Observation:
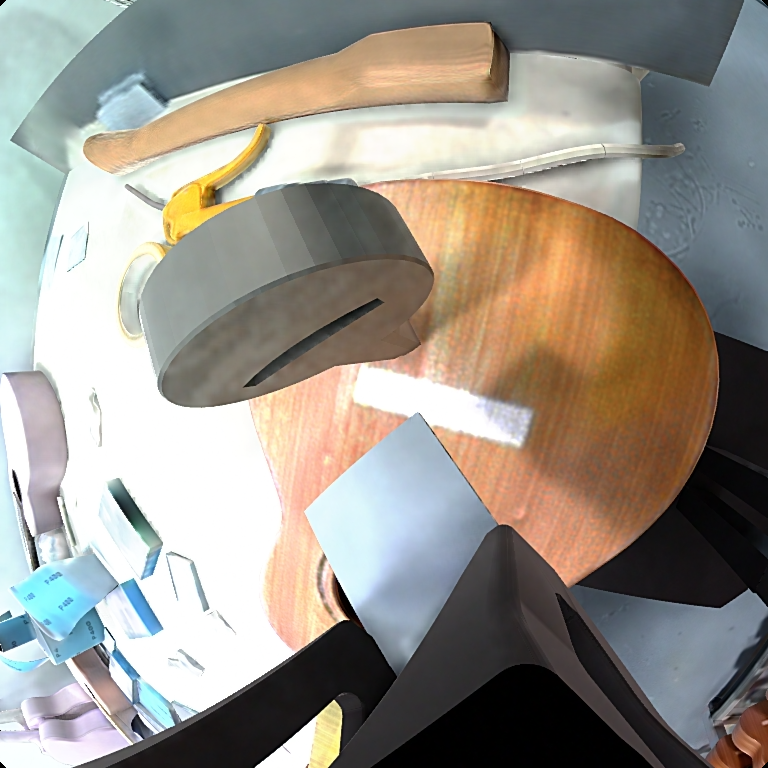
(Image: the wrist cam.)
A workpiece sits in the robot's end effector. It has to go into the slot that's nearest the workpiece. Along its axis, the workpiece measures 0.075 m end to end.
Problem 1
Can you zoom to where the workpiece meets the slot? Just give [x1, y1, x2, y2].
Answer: [150, 210, 580, 640]
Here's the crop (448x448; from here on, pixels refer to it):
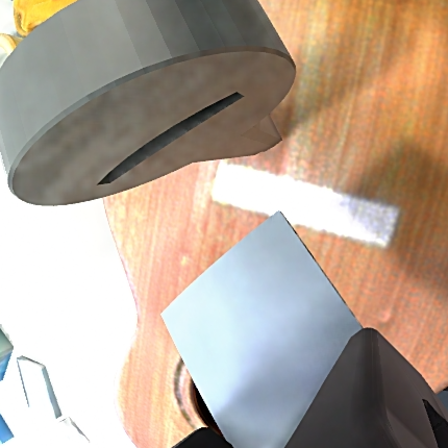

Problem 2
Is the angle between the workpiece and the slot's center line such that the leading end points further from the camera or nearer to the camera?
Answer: Further

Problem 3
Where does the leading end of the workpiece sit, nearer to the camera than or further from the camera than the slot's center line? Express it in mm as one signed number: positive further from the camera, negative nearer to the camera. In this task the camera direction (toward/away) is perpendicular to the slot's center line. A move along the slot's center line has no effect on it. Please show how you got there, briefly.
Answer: Leading end at (214, 267), slot at (159, 142)
Gap along the axis ≈ 26.9 mm
Pushed straight in, it lands at (158, 144)
Its miss has a component of 0.8 px further from the camera
Scale that way ≈ 1.46 px/mm
Offset = 0.8 / 1.46 = 0.5 mm
Final answer: +0.5

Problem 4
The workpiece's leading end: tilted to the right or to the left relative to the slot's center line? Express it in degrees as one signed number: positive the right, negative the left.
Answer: -4
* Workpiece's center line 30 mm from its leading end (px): (296, 404)
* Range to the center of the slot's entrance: 7.8 cm
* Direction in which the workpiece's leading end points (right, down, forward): [-0.49, -0.71, 0.51]
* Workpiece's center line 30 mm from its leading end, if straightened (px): (279, 397)
